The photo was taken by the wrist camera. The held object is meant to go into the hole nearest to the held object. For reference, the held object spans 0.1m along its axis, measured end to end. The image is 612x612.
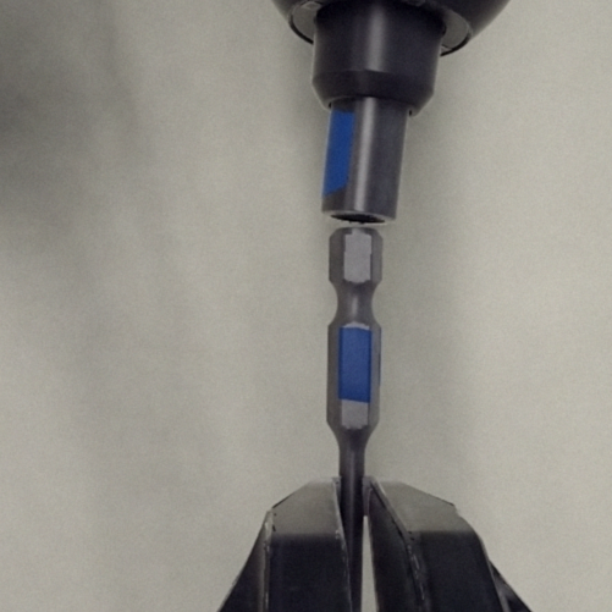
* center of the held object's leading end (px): (356, 229)
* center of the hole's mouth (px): (357, 219)
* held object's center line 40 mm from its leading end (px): (350, 529)
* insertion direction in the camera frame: [0.11, -0.99, -0.07]
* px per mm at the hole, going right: 7.5
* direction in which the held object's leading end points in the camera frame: [0.01, -1.00, -0.07]
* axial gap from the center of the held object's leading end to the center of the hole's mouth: 1.5 mm
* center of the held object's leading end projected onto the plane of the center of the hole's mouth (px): (357, 217)
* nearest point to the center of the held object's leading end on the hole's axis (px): (356, 230)
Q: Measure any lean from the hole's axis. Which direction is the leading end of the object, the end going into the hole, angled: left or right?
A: left
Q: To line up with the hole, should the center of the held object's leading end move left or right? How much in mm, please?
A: right, 0.1 mm
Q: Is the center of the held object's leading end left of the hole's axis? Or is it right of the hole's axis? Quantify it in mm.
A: left, 0.1 mm
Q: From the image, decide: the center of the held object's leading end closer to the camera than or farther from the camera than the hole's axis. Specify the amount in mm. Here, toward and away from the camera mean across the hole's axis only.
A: closer, 1.8 mm
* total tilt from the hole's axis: 5°
